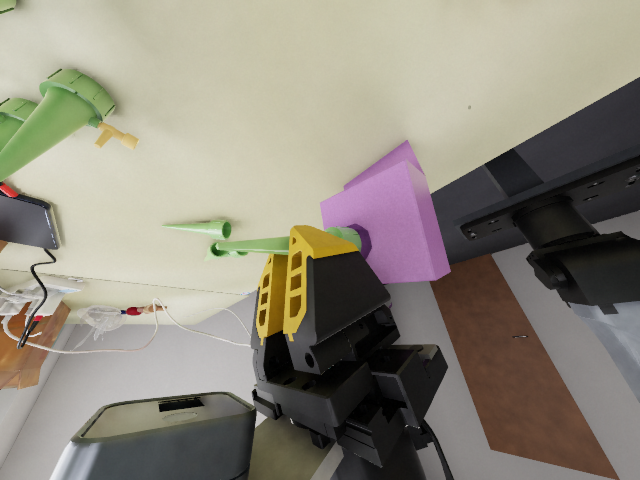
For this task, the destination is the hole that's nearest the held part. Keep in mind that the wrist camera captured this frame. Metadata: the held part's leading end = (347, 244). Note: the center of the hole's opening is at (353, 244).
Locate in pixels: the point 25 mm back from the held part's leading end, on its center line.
(326, 245)
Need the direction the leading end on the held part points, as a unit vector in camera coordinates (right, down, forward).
[0.77, 0.01, 0.64]
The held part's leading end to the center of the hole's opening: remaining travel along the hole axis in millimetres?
3.8 mm
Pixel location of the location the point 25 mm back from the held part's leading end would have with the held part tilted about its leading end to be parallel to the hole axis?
(329, 245)
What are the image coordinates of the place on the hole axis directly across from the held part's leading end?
(350, 244)
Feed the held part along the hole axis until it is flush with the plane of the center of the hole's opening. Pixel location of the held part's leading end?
(350, 244)
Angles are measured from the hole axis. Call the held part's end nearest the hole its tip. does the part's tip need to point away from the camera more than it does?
yes
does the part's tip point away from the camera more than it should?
no
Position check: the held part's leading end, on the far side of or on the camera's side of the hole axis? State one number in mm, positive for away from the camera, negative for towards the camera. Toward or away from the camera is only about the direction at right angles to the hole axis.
2.8
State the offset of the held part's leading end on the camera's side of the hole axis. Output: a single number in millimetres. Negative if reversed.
-2.8
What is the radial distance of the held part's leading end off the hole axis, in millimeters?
2.9
